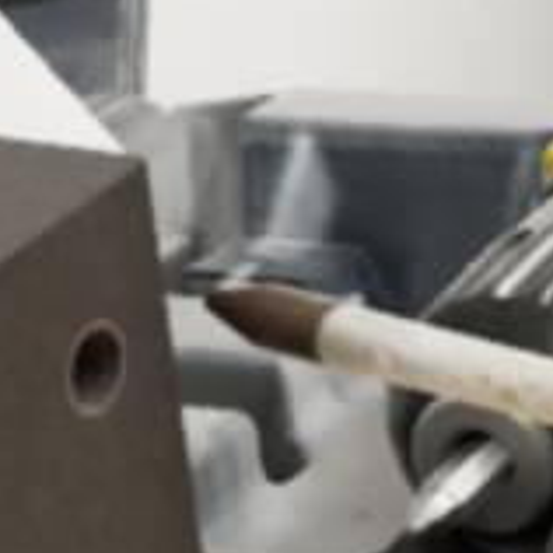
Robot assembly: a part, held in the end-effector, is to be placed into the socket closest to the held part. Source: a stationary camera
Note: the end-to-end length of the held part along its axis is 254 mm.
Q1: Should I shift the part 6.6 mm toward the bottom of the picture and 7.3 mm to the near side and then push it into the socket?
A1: Not yet. Tilt the part's back end 4.3° toward the top of the picture, pivoting on its leading end. Then make that move, and guide it straight in.
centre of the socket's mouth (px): (96, 367)
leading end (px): (208, 300)
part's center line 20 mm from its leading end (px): (414, 351)
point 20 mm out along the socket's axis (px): (309, 401)
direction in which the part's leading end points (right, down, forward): [-0.80, -0.21, 0.56]

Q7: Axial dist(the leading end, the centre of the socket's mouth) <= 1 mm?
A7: no
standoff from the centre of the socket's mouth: 4.7 mm
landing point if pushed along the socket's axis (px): (159, 293)
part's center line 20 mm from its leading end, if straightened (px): (422, 332)
